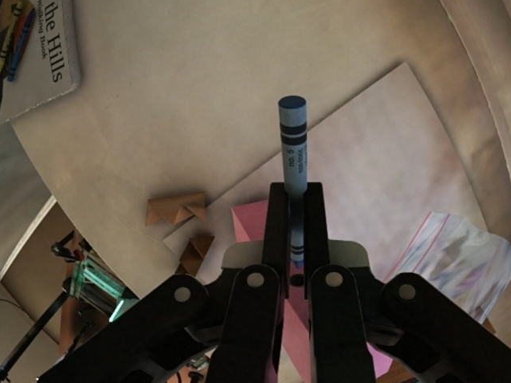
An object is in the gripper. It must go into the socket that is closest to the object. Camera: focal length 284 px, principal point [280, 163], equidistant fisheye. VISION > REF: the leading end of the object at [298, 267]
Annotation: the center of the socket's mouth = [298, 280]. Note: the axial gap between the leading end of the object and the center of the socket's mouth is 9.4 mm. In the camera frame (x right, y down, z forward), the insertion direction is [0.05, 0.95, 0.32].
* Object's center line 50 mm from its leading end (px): [296, 201]
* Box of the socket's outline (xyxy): [290, 274, 306, 285]
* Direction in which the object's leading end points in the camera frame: [0.06, 0.77, 0.64]
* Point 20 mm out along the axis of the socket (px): [297, 250]
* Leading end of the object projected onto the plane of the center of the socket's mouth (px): [298, 280]
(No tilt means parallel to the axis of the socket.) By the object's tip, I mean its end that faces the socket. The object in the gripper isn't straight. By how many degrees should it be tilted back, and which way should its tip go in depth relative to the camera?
21°, tip toward the camera
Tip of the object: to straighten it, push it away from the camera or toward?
Toward
